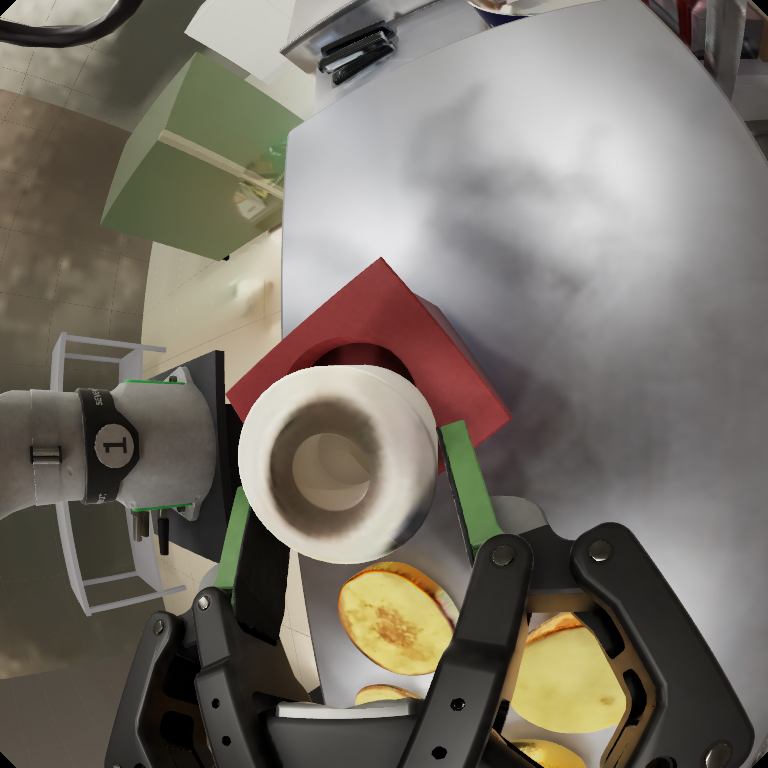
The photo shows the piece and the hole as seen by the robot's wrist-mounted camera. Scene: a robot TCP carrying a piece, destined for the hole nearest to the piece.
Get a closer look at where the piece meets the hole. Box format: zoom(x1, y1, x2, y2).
zoom(250, 260, 550, 560)
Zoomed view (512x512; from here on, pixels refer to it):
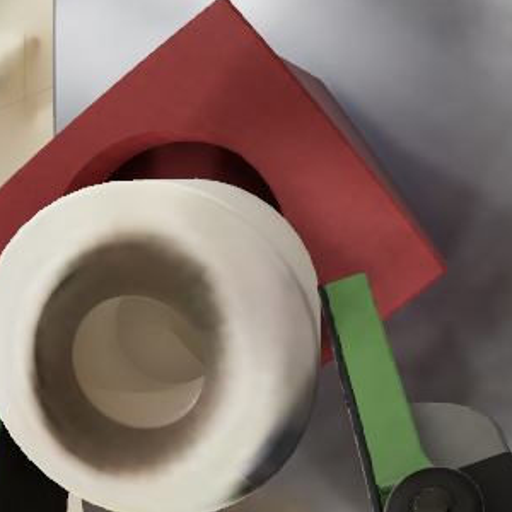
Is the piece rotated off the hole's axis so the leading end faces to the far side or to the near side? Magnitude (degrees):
far side, 1°
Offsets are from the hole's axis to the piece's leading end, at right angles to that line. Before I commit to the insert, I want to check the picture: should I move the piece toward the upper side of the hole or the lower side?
Move it toward the upper side in the picture.
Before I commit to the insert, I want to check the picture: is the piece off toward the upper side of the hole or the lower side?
It's off toward the lower side in the picture.
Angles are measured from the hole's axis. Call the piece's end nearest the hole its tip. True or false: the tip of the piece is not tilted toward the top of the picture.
False
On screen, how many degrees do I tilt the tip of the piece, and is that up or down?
5°, down
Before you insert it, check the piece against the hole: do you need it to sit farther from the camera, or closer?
Farther
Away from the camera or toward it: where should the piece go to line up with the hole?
Away from it
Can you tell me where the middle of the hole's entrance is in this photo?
(162, 258)
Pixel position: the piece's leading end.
(193, 305)
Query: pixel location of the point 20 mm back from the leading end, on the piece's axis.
(173, 325)
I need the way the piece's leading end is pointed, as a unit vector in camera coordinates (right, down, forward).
[0.14, -0.06, 0.99]
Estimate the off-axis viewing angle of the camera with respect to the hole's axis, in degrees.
17°
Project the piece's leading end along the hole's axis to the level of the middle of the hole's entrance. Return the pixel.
(197, 303)
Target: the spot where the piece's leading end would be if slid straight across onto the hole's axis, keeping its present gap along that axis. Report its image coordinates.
(157, 259)
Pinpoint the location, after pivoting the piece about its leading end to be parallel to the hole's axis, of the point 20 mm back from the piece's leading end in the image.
(169, 318)
